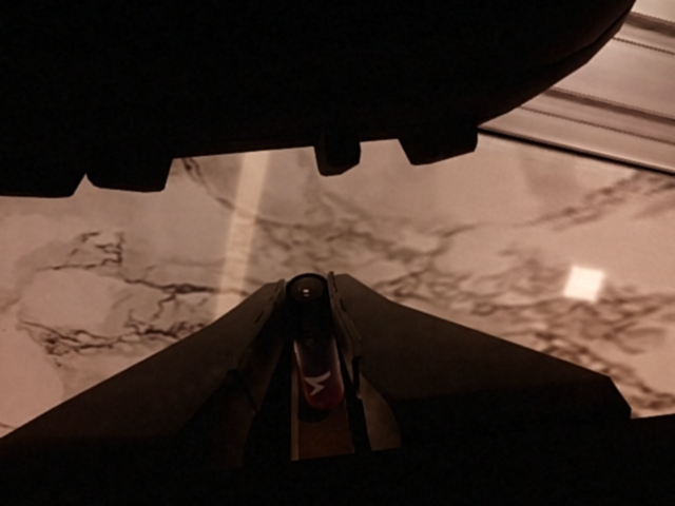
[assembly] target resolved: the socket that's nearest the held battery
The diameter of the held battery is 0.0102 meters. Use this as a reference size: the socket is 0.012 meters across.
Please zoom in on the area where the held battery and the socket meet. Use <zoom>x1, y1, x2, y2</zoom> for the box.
<zoom>240, 280, 410, 450</zoom>
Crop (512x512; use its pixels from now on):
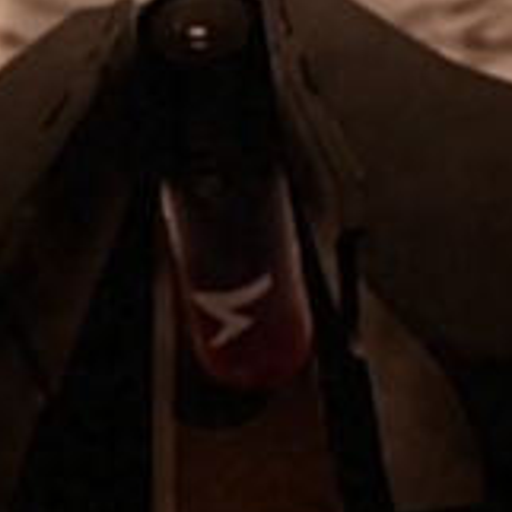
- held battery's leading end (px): (253, 344)
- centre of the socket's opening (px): (217, 369)
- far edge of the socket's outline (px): (206, 315)
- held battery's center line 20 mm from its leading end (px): (232, 214)
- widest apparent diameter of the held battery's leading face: 114 px
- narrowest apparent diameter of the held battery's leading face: 99 px
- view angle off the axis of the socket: 31°
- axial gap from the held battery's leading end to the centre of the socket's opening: 6 mm
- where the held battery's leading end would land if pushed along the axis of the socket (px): (260, 379)
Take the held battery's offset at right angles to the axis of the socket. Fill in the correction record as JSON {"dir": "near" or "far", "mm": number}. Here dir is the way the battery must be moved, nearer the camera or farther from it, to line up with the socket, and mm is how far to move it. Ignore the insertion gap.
{"dir": "far", "mm": 2}
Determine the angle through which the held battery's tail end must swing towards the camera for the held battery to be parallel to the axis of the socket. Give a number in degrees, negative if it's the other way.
-1
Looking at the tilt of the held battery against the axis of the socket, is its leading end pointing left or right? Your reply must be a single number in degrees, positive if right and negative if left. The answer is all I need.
-1
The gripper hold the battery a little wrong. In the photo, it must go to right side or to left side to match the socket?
Left side
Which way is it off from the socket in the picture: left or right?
Right
